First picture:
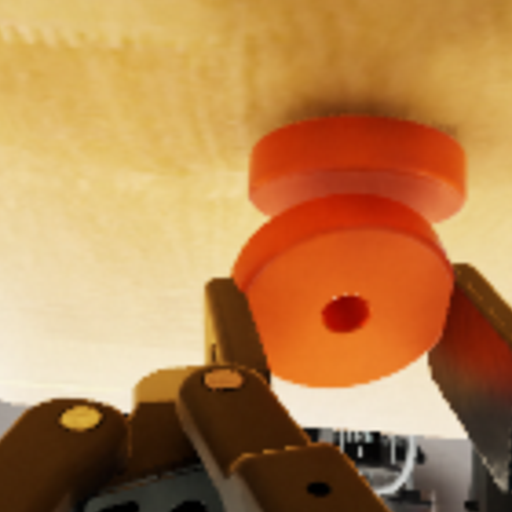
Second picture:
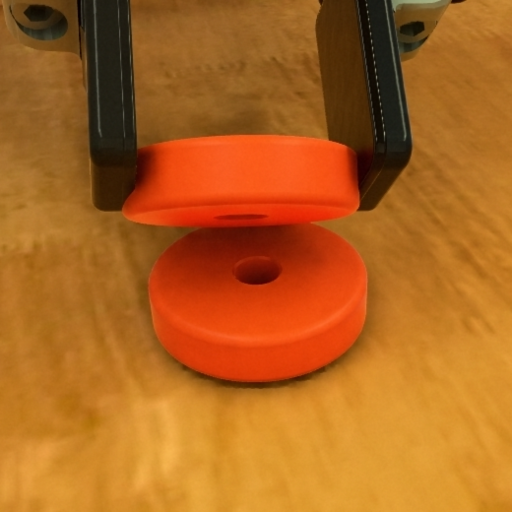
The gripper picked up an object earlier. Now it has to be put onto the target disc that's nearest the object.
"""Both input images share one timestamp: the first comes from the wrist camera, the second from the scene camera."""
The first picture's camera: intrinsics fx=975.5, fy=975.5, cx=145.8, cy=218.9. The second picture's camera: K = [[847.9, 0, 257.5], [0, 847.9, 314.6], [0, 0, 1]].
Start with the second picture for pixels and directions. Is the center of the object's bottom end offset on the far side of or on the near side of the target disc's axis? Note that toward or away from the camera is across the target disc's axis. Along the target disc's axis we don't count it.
near side
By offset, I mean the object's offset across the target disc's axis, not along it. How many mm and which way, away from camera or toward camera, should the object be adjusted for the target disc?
3.0 mm away from the camera.
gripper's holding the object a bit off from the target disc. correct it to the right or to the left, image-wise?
to the right
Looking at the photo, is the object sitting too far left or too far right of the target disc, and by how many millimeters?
Too far left, 2.2 mm
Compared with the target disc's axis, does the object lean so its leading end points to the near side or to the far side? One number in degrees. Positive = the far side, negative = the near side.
-37
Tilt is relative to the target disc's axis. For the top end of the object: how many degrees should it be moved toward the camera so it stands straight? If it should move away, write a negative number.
+37°
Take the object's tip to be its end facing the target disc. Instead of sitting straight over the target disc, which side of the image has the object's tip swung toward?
Left
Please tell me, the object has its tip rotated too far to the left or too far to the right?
Too far to the left.
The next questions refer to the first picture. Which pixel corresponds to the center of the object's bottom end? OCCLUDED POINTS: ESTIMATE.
(335, 277)
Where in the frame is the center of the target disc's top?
(354, 205)
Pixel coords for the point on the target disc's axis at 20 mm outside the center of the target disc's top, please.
(351, 317)
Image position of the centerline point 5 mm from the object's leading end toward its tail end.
(340, 296)
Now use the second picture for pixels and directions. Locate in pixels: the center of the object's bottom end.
(241, 217)
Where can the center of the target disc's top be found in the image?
(257, 270)
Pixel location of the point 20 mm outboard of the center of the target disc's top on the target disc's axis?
(251, 165)
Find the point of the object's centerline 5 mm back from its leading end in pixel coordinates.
(240, 185)
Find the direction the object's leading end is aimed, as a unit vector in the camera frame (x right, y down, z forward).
[0.03, 1.00, 0.02]
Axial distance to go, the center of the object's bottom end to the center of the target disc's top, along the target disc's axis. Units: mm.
12.5 mm
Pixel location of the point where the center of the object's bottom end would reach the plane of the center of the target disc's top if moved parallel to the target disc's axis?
(245, 281)
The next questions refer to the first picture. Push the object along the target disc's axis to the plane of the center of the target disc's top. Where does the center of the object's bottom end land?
(337, 209)
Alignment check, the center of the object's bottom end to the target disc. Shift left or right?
right
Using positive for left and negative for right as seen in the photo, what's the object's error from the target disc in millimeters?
+3.0 mm
